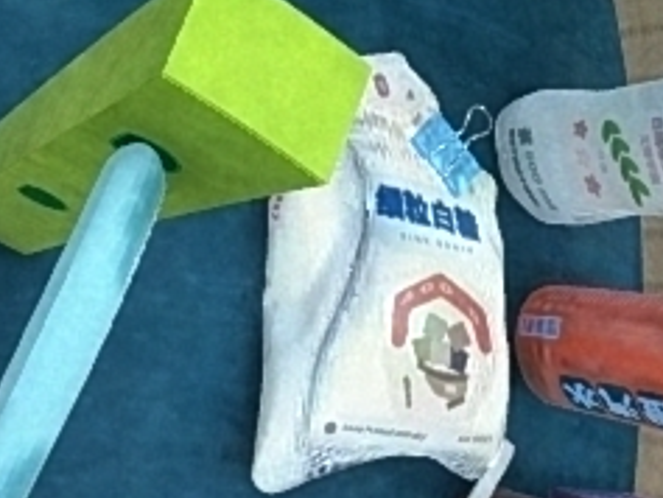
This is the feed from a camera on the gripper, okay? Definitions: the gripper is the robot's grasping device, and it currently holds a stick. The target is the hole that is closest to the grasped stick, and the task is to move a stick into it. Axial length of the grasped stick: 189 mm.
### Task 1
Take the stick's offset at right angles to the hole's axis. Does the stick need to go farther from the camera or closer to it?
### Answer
Farther from the camera, by 8 mm.
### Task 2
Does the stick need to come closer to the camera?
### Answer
No.
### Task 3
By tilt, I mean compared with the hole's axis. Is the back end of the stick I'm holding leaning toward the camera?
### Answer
Yes.
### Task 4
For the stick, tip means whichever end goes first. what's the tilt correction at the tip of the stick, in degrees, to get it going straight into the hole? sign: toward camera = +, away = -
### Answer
+22°
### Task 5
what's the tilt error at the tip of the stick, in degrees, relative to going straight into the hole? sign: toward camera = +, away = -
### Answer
-22°
